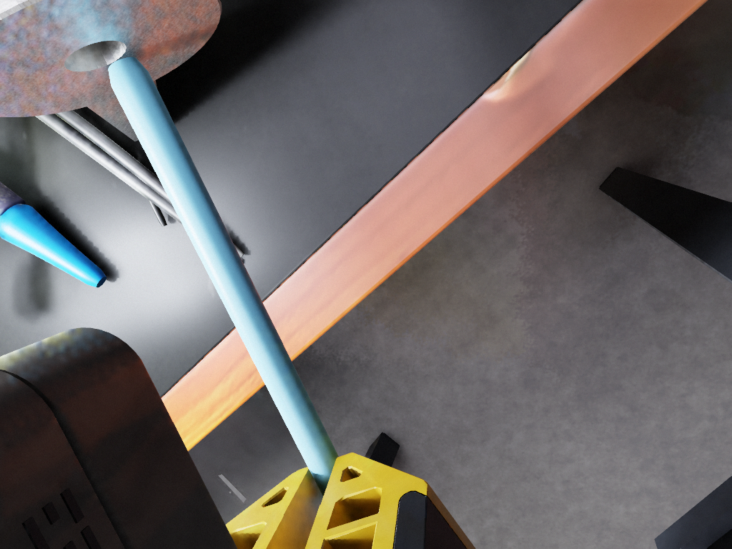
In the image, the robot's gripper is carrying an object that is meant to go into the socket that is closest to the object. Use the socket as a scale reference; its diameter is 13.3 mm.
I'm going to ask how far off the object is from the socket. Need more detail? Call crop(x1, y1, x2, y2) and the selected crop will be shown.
crop(20, 10, 210, 200)
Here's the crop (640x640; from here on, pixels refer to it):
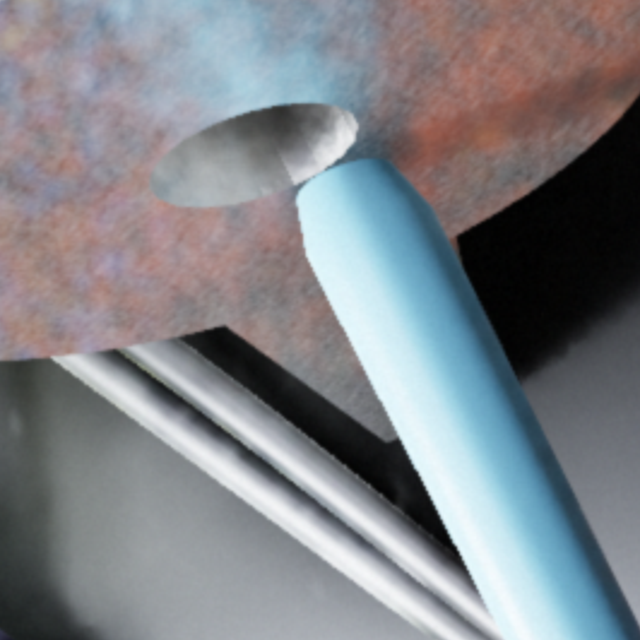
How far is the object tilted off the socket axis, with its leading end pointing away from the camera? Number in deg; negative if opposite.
0
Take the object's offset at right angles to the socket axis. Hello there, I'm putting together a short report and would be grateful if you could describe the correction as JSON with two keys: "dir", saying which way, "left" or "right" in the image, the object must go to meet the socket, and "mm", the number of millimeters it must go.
{"dir": "left", "mm": 4}
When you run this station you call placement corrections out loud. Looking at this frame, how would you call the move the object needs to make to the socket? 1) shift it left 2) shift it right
1
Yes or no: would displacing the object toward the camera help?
Yes
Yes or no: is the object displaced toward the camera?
No
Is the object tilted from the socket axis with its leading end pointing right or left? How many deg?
Left, 1°
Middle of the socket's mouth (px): (255, 156)
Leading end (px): (346, 184)
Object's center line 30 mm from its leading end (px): (548, 584)
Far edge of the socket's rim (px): (275, 193)
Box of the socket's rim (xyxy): [149, 103, 358, 207]
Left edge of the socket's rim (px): (151, 193)
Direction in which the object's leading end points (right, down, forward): [-0.43, -0.90, -0.10]
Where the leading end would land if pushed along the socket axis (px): (340, 171)
